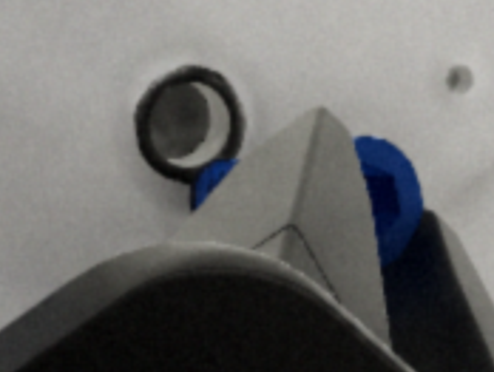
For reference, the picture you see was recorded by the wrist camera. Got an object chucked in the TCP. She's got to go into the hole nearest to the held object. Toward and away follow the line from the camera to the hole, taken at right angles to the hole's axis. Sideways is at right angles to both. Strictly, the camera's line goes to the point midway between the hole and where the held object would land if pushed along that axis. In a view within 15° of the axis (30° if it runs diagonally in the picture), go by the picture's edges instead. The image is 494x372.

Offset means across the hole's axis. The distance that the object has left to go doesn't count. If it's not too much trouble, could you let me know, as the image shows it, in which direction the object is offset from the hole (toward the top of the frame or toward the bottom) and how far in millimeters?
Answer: Toward the bottom of the frame, 6.1 mm
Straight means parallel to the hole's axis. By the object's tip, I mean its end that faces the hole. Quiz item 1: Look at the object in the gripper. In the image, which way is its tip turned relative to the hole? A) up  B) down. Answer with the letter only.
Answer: B
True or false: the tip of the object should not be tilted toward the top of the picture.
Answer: False
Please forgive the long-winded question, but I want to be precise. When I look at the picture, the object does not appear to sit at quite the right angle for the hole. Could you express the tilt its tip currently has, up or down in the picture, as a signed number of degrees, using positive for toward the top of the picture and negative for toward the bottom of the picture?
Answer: -10°
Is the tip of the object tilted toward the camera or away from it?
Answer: toward
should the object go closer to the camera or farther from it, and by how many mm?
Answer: closer to the camera, 4.6 mm
